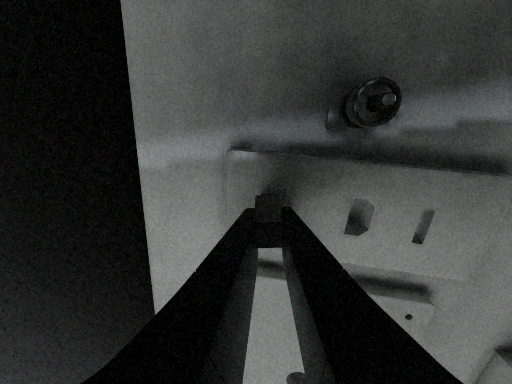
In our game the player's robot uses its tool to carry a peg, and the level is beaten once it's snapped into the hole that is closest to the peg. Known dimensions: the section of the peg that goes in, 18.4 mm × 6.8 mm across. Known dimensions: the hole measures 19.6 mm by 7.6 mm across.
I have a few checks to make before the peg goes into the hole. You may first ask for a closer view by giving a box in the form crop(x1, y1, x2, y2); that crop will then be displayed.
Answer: crop(210, 160, 310, 260)
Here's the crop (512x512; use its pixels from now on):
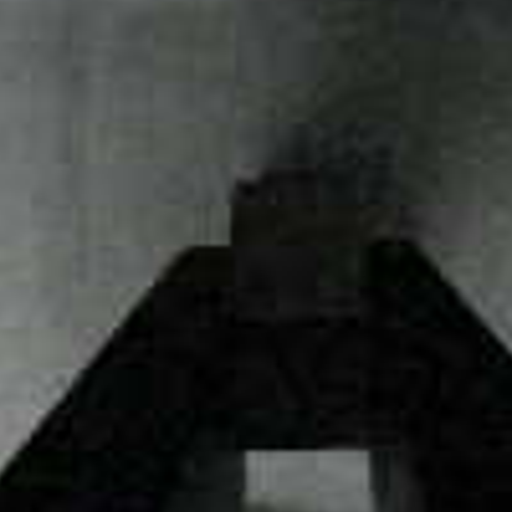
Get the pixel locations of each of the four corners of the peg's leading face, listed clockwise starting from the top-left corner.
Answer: [260, 171], [335, 167], [344, 358], [272, 361]
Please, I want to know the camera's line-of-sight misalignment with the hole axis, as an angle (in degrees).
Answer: 22°
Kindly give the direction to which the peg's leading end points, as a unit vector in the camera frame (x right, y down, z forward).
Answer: [0.07, -0.21, 0.97]
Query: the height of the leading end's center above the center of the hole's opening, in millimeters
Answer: 1.2 mm
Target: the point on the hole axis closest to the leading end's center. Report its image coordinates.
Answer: [342, 246]
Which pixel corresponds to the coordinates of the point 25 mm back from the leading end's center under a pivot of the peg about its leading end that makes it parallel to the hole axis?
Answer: [274, 411]
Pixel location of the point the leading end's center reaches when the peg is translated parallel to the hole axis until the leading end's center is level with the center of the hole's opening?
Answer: [304, 261]
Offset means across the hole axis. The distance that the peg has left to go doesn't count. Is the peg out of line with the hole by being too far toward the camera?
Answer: No
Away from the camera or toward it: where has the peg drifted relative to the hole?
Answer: Away from it
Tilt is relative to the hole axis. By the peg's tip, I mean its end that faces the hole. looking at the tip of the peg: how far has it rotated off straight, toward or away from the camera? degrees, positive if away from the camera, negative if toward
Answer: +6°
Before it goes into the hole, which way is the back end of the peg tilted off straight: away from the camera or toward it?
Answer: The back end is tilted 6° toward the camera.
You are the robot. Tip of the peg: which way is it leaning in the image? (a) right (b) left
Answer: b
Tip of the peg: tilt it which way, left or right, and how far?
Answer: 3° to the right
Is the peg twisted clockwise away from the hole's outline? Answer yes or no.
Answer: No
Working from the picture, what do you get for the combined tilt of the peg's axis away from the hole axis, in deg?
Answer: 7°
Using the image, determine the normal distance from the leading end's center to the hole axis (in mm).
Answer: 4.2 mm
